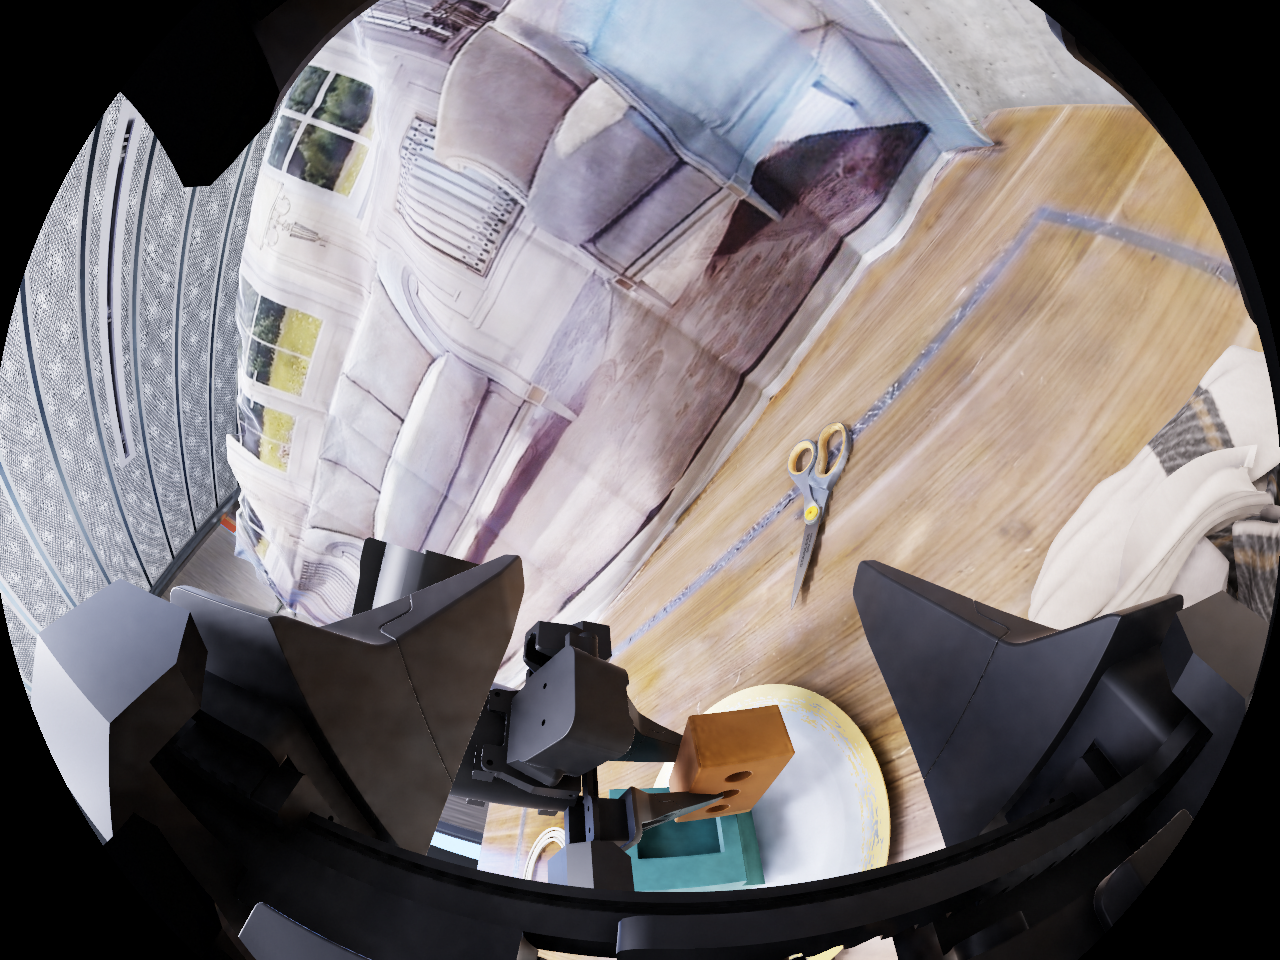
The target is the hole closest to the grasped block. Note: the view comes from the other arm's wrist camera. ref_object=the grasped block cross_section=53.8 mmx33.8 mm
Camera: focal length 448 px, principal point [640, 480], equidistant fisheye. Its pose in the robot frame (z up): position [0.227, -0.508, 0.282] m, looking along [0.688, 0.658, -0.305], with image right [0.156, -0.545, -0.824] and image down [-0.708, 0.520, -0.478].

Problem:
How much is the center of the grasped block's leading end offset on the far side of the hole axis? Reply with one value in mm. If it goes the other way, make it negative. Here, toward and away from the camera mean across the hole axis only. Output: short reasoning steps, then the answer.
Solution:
Leading end at [708, 797], hole at [679, 831]
Gap along the axis ≈ 4.1 mm
Pushed straight in, it lands at [708, 799]
Its miss has a component of 38.4 px away from the camera
Scale that way ≈ 1.26 px/mm
Offset = 38.4 / 1.26 = 30.5 mm
So: 30.5
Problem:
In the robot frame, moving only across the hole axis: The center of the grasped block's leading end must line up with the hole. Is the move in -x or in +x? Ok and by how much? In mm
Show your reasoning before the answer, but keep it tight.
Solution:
Move right ≈ -12.5 mm, along [-0.15, -0.63, -0.77]
Move away from the camera ≈ -30.5 mm, along [0.95, 0.14, -0.30]
x: -12.5 × -0.15 + -30.5 × 0.95 = -27.1 mm
So: -x, 27.1 mm
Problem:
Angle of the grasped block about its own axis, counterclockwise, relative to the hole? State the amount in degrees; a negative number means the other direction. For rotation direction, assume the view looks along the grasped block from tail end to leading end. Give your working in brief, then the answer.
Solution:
Across its leading end, its midline runs from [671, 801] to [744, 791]
Matched to the hole, that would run from [671, 799] to [744, 793]
So it's rolled about 4° counterclockwise
So: 4
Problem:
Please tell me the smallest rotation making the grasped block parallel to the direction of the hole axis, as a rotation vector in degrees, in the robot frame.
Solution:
[-4, -1, 1]
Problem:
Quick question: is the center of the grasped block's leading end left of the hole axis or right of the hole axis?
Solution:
Right
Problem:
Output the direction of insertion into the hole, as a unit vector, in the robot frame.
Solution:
[-0.29, 0.77, -0.57]
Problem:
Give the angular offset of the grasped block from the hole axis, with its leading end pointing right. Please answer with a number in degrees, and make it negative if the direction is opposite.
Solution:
-4
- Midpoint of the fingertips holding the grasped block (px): [713, 772]
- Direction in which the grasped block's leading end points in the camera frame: [-0.07, 0.87, 0.49]
